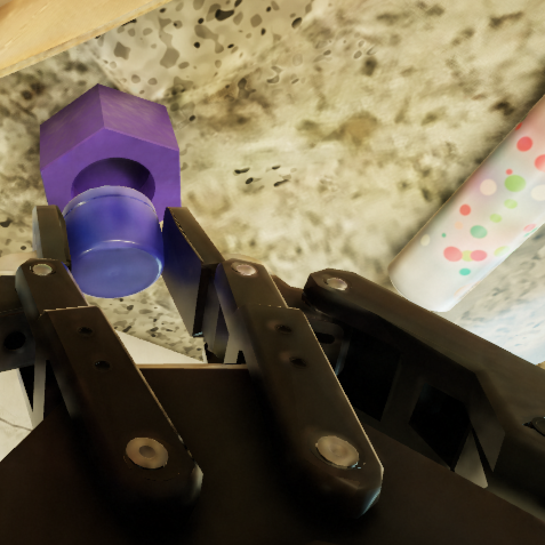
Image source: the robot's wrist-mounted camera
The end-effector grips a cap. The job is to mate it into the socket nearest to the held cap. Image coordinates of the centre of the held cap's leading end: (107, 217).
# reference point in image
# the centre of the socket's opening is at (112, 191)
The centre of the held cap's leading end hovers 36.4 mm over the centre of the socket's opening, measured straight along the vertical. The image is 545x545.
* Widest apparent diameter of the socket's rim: 85 px
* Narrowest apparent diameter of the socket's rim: 64 px
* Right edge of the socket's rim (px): (155, 185)
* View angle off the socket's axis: 40 degrees
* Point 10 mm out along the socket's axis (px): (115, 208)
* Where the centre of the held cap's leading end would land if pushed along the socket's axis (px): (98, 150)
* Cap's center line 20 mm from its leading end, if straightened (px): (113, 263)

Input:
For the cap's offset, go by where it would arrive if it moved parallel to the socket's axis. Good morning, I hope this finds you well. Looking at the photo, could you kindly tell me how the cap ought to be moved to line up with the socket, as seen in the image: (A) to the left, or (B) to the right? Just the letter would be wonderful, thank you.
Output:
B

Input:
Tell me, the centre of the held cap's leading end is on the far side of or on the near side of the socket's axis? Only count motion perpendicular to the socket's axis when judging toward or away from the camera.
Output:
Near side

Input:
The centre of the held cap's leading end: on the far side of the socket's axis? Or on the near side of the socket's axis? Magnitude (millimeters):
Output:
Near side, 20.5 mm

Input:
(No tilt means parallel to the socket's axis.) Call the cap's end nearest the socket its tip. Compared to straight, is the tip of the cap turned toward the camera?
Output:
Yes

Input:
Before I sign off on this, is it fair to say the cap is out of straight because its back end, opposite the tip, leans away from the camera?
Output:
Yes
